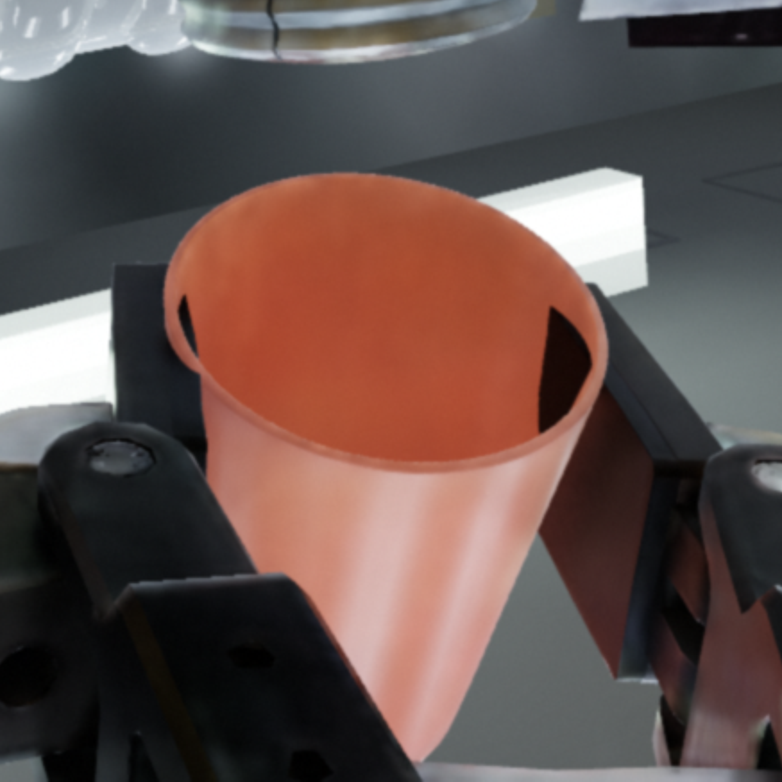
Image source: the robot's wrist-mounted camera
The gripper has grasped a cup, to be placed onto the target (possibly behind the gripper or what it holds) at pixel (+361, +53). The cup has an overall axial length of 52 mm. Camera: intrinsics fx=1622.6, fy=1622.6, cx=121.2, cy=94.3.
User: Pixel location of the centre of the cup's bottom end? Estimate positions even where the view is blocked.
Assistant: [385, 300]
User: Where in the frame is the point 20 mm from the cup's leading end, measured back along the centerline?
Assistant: [357, 456]
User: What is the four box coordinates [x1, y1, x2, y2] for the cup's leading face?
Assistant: [166, 170, 609, 464]
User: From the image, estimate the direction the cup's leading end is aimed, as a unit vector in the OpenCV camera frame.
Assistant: [0.05, -0.83, -0.55]
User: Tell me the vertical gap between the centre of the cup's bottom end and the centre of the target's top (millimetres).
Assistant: 23
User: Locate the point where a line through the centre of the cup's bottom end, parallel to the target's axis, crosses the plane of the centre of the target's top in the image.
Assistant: [365, 49]
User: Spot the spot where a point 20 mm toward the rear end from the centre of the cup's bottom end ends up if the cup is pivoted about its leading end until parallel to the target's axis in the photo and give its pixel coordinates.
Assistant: [401, 504]
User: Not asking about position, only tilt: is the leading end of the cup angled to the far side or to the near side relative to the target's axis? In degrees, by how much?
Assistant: 22° to the near side
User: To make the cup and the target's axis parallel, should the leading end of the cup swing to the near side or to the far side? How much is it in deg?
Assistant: 22° to the far side
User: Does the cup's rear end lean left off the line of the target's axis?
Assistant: Yes
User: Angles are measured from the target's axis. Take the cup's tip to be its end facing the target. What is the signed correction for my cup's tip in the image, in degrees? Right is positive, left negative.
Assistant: -11°
